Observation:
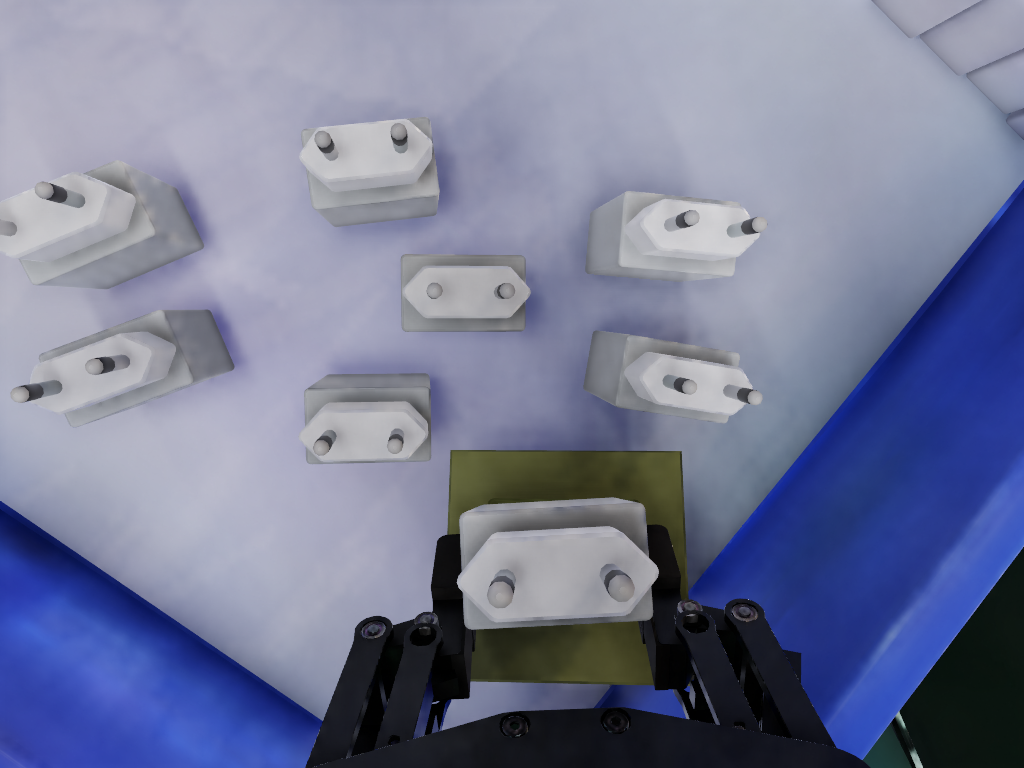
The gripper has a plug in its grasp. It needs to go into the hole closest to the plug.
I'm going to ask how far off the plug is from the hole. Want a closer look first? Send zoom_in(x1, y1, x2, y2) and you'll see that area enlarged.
zoom_in(410, 400, 700, 690)
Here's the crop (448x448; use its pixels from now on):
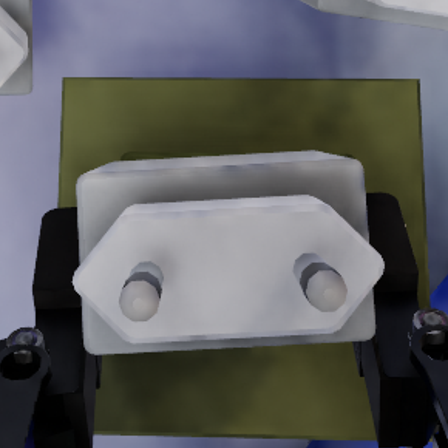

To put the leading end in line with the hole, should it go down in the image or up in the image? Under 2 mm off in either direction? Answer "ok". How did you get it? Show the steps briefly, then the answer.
Leading end at [217, 224], hole at [237, 232]
Gap along the axis ≈ 6.5 mm
Pushed straight in, it lands at [217, 226]
Its miss has a component of 5.6 px up in the image
Scale that way ≈ 5.9 px/mm
Offset = 5.6 / 5.9 = 0.9 mm
Final answer: ok

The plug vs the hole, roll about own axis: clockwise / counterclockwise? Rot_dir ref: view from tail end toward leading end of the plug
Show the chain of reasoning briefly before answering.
Across its leading end, its midline runs from [107, 230] to [327, 218]
Matched to the hole, that would run from [107, 222] to [327, 225]
So it's rolled about 4° counterclockwise
Final answer: counterclockwise

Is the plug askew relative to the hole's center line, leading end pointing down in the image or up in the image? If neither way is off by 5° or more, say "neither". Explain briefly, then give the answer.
Leading end at [217, 224]
50 mm back along its center line: [224, 257]
If it were straight, that would be at [216, 196]
The difference has a component of 60.8 px down in the image
At about 8.09 px/mm, that's 60.8 / 8.09 = 7.5 mm
Its tail end leans asin(7.5 / 50) = 9° that way, so its leading end points up in the image
Final answer: up

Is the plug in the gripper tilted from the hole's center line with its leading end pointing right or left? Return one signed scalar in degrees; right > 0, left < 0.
-1

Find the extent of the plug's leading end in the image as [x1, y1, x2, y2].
[104, 149, 332, 299]

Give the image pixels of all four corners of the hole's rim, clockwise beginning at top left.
[119, 151], [356, 153], [361, 316], [116, 313]

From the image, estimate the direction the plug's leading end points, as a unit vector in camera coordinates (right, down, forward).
[0.03, 0.13, 0.99]

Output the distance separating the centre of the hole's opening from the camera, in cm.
20.7 cm

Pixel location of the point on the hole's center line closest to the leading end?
[238, 229]

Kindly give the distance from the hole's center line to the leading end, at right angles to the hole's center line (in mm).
3.6
